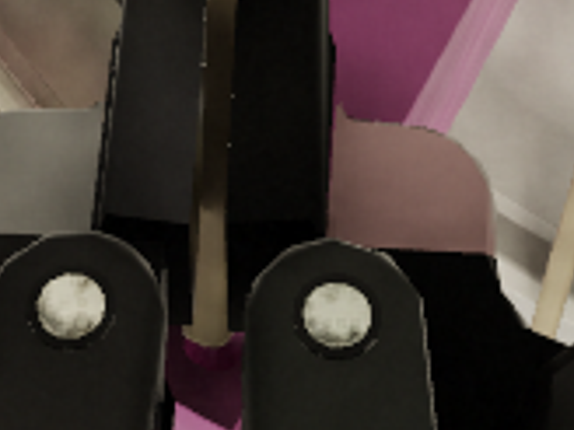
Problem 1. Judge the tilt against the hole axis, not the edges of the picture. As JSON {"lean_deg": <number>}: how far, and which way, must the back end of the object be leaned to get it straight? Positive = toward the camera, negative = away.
{"lean_deg": 20}
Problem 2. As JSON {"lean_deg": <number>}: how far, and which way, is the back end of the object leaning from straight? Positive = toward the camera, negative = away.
{"lean_deg": -20}
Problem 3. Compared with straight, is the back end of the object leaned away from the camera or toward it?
Away from the camera
